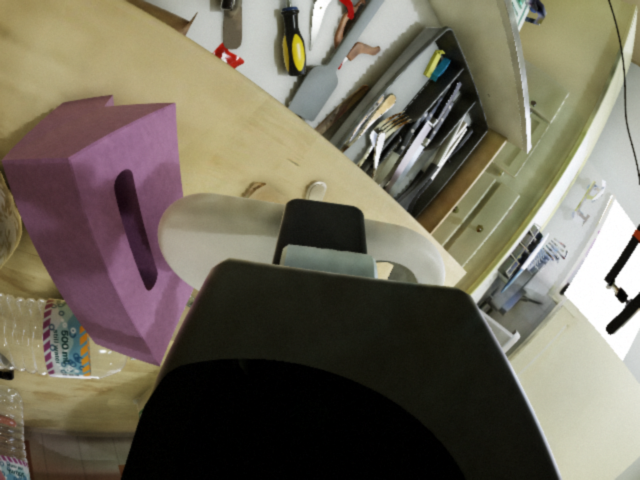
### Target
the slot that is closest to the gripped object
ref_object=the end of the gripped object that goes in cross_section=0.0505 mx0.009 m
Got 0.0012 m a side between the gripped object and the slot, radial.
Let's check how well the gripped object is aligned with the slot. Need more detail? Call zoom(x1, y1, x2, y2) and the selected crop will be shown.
zoom(0, 90, 250, 340)
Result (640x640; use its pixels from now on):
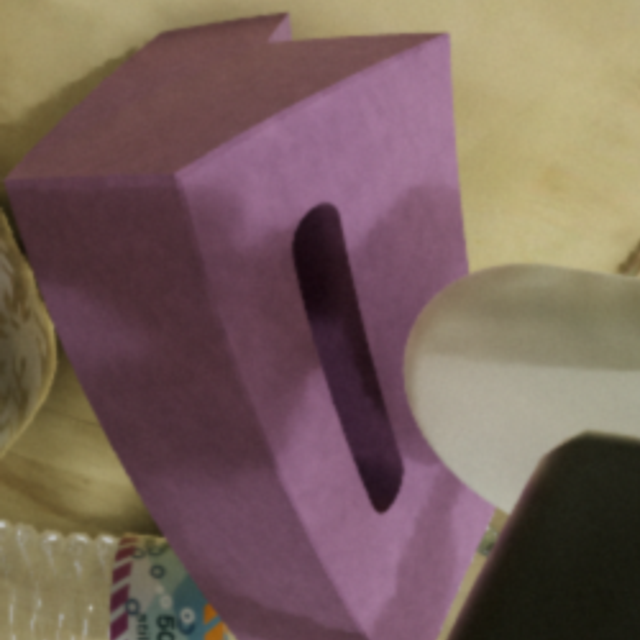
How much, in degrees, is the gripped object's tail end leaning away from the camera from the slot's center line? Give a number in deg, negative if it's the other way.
-2
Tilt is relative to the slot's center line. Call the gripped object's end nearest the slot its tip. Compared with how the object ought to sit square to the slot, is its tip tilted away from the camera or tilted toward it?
Away from the camera
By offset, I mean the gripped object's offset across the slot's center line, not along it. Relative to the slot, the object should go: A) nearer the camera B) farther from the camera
A
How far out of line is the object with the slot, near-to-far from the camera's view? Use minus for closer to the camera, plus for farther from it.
+5.2 mm
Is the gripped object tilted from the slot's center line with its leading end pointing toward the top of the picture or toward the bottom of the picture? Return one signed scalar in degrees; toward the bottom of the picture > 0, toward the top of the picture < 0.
-3
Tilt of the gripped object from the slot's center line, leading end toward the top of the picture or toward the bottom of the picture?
up
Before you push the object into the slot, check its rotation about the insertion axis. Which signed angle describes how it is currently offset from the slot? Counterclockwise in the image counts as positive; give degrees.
+6°
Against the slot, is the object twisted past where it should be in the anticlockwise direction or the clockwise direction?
anticlockwise
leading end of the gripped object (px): (413, 391)
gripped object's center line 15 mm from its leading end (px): (500, 410)
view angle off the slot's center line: 56°
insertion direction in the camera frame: [-0.99, -0.14, -0.04]
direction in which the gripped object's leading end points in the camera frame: [-0.98, -0.18, 0.00]
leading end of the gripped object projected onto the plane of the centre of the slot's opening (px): (369, 383)
